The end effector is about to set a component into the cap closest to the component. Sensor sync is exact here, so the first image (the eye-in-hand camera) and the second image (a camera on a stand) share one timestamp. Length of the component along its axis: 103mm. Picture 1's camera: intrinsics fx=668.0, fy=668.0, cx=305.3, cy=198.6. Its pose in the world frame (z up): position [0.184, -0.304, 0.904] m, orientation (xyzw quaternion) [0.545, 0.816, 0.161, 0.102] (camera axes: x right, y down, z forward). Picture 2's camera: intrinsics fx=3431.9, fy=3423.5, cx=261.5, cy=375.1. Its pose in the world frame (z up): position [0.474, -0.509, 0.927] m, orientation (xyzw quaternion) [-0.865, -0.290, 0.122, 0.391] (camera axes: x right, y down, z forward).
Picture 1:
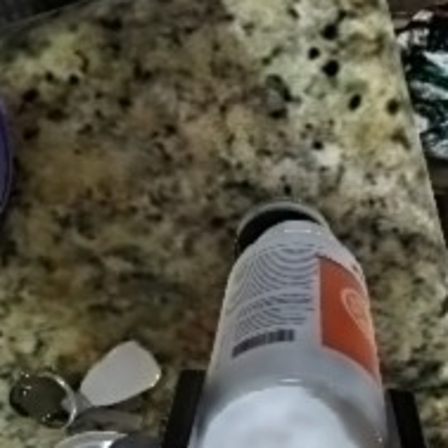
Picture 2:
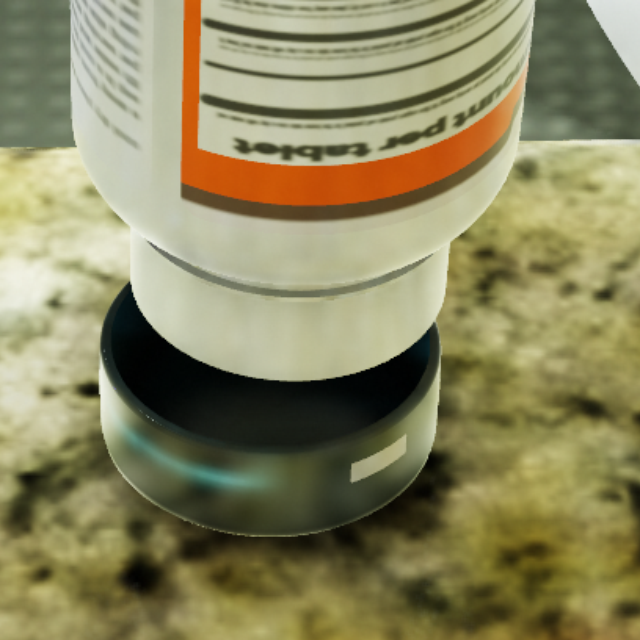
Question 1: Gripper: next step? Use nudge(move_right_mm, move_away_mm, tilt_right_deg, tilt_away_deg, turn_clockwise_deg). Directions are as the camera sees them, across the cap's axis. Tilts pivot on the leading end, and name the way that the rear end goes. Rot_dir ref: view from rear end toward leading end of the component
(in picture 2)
nudge(-1.9, -5.4, -1, 1, 0)
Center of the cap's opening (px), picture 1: [283, 255]
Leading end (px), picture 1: [297, 262]
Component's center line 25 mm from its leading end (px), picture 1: [296, 295]
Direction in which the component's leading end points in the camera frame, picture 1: [0.00, -0.39, 0.92]
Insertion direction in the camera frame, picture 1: [-0.01, -0.37, 0.93]
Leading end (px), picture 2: [288, 274]
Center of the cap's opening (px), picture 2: [270, 338]
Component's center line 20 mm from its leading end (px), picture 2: [294, 140]
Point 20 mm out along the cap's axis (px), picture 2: [273, 204]
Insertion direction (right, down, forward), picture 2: [-0.02, 0.75, 0.66]
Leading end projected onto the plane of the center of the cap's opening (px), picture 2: [287, 308]
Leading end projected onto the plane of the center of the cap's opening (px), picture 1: [297, 256]

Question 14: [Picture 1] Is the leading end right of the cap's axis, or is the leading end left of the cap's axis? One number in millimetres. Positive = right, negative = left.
5.7

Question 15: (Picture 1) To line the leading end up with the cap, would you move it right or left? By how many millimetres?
5.7 mm left

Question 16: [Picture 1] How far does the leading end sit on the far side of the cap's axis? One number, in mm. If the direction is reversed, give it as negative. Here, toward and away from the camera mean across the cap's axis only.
0.4

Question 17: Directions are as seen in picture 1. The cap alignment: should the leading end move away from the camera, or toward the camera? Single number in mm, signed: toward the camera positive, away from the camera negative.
0.4

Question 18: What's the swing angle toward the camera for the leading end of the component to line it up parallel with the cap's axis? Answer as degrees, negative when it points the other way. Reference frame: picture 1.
-1.1
